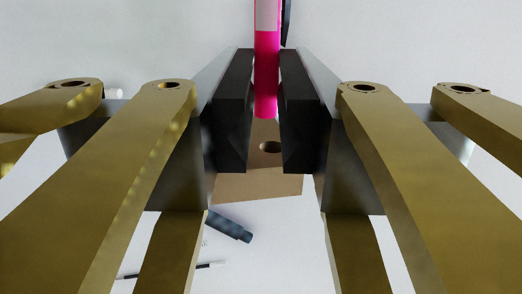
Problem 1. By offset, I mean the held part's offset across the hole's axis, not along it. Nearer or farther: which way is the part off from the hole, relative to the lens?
Farther
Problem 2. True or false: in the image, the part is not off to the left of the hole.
False
